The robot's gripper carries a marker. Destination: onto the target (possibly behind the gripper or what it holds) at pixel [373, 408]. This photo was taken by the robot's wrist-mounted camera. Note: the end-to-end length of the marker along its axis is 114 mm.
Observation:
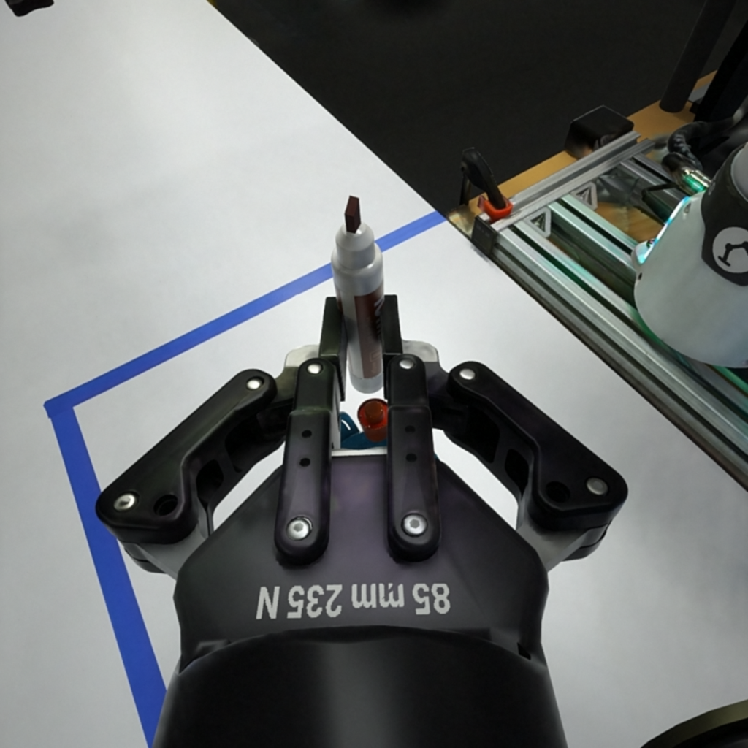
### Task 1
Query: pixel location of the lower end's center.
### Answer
x=368, y=377

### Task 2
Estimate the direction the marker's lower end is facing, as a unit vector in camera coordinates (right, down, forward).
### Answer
[0.03, 0.44, 0.90]

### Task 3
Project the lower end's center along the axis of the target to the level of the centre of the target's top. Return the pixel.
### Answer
x=370, y=395

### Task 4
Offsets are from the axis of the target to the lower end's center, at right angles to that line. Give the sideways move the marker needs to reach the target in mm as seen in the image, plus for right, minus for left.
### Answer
+1 mm

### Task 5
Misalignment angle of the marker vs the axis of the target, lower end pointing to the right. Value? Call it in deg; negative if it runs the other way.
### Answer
-1

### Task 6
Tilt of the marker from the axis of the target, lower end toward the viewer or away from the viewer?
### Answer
away

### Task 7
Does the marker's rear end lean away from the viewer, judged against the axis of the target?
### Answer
no

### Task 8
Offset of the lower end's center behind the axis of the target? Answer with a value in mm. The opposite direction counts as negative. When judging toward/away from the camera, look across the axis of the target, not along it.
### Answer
8

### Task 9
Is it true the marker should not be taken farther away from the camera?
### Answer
Yes

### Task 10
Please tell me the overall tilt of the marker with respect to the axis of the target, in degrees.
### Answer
5
